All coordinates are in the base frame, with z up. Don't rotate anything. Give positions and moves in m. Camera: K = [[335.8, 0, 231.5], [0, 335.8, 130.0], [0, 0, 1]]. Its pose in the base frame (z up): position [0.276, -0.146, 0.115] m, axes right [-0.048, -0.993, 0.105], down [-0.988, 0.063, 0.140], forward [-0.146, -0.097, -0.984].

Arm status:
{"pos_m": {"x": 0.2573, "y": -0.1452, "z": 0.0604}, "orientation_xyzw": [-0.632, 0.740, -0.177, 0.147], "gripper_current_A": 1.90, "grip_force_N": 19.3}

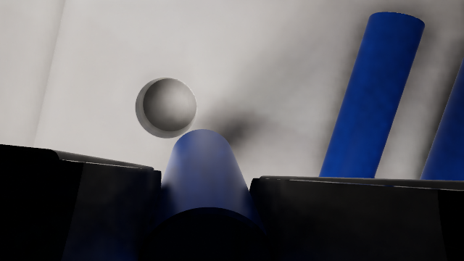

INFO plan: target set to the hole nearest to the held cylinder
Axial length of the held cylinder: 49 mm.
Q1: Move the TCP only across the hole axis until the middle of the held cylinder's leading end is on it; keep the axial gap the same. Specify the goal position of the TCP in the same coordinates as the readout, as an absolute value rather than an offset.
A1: {"x": 0.2700, "y": -0.1363, "z": 0.0604}
